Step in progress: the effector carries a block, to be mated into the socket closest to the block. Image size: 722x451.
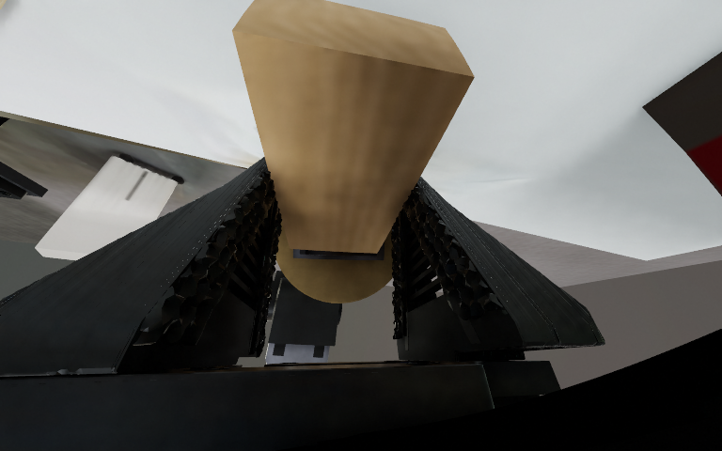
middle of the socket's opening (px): (338, 231)
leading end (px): (335, 229)
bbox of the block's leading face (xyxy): [289, 206, 377, 253]
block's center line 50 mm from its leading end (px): (343, 171)
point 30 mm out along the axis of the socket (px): (329, 225)
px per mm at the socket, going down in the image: 1.5
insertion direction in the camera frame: [0.06, 0.14, 0.99]
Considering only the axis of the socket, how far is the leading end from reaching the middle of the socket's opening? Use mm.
Hard to tell from nearly end-on: probably 1 to 17 mm. A side view would help.
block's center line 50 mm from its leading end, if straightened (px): (313, 214)
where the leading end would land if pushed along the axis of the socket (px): (339, 231)
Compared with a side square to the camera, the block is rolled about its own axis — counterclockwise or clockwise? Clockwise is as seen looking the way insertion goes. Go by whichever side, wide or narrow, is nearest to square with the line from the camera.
counterclockwise
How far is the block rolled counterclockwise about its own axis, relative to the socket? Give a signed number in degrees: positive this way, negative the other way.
+1
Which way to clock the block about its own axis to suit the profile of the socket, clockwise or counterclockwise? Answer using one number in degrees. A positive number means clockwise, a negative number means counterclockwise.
+1
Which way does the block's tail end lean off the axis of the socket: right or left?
right
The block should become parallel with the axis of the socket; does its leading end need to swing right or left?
right
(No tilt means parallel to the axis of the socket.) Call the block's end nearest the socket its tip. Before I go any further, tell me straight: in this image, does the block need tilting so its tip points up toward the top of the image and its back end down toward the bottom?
Yes
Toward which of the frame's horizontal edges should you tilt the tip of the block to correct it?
Toward the top edge
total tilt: 27°
